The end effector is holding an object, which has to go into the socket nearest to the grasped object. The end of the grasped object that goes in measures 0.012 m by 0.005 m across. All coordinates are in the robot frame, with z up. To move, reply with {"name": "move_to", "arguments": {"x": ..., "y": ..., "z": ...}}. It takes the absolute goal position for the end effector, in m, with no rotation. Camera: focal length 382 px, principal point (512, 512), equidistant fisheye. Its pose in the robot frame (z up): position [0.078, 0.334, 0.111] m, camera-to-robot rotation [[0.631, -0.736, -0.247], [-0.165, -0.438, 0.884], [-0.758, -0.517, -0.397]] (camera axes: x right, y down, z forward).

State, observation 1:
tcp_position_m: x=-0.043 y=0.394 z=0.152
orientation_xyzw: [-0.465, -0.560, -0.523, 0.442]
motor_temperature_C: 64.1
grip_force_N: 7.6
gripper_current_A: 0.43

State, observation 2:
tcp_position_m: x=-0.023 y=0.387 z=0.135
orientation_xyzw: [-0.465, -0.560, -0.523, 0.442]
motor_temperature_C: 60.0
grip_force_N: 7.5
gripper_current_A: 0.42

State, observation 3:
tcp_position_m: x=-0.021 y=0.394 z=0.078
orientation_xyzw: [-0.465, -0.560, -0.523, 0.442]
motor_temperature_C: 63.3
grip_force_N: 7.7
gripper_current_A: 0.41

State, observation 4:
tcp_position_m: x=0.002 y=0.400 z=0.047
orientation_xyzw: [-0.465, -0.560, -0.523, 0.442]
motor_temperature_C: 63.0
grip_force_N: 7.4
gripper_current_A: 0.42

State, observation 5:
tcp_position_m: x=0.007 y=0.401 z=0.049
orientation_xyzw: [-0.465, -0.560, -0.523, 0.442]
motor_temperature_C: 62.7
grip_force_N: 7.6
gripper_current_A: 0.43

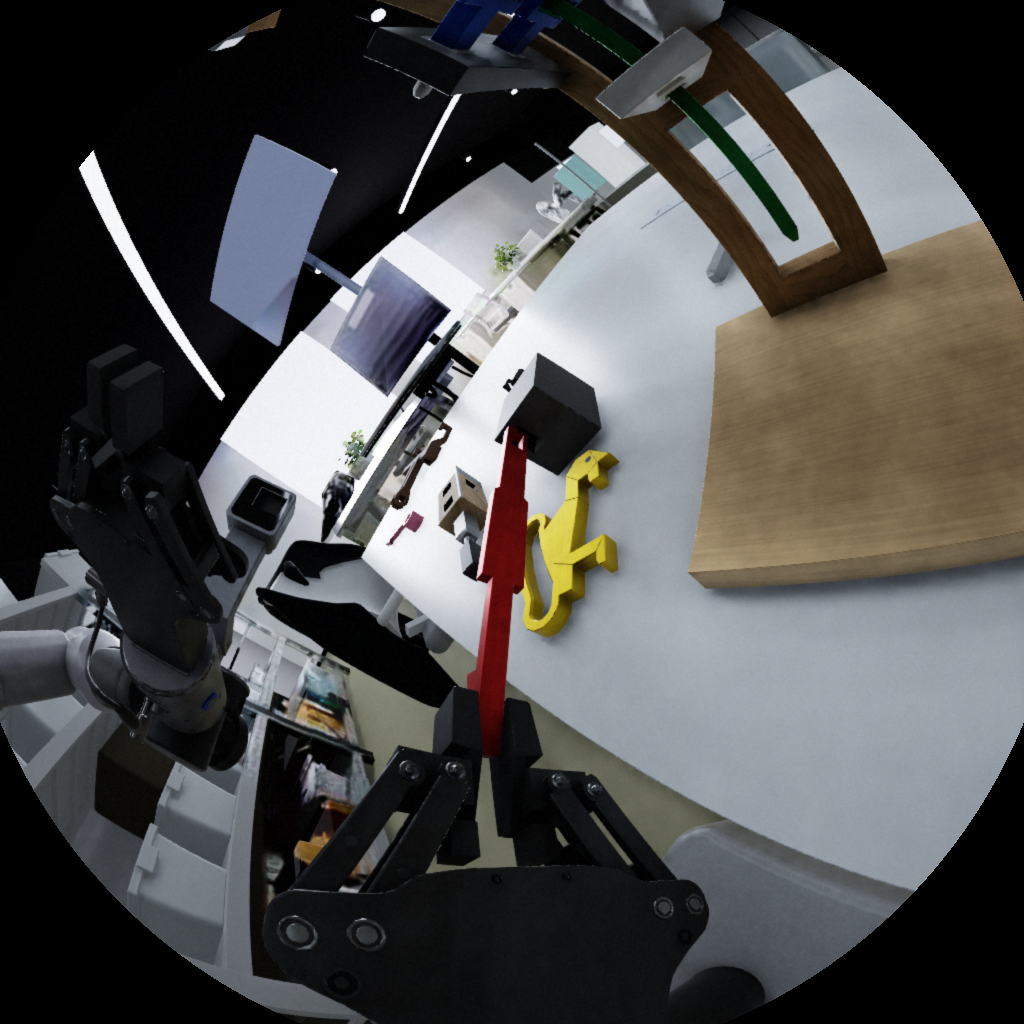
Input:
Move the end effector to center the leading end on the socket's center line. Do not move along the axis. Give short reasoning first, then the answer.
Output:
Now at x=0.007 y=0.401 z=0.049
Move by x=-0.002 y=0.001 z=-0.009
x: 0.007 - 0.002 = 0.005
y: 0.401 + 0.001 = 0.402
z: 0.049 - 0.009 = 0.040
=> {"name": "move_to", "arguments": {"x": 0.005, "y": 0.402, "z": 0.040}}
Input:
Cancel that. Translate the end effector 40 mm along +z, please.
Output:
{"name": "move_to", "arguments": {"x": 0.007, "y": 0.401, "z": 0.089}}
